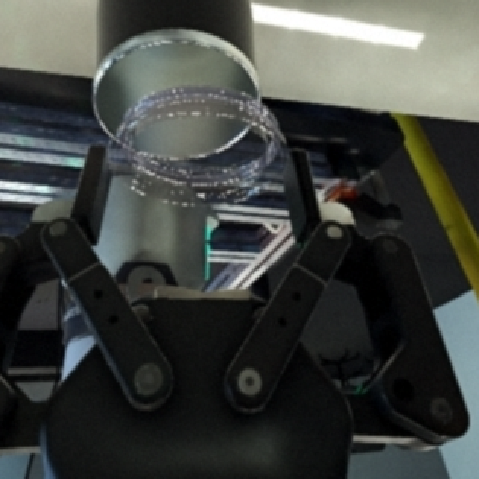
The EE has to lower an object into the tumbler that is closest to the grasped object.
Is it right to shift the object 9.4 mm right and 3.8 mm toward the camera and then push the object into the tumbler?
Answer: No. That move goes the wrong way. Swing the object's tail end 4° right and 5° toward the camera, pivoting on its leading end. Shift the object 9.4 mm left and 3.8 mm toward the camera. Then push it straight in.
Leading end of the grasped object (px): (200, 135)
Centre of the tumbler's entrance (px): (178, 109)
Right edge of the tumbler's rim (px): (257, 106)
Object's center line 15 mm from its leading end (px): (199, 163)
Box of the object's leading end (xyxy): [123, 83, 275, 173]
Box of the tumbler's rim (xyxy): [95, 43, 256, 157]
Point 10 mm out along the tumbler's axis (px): (179, 125)
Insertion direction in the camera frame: [-0.09, -0.78, 0.62]
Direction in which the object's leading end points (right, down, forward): [-0.01, -0.83, 0.56]
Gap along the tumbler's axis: 13.6 mm
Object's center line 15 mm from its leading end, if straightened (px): (202, 161)
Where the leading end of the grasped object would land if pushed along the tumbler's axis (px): (198, 114)
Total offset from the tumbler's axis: 10.2 mm
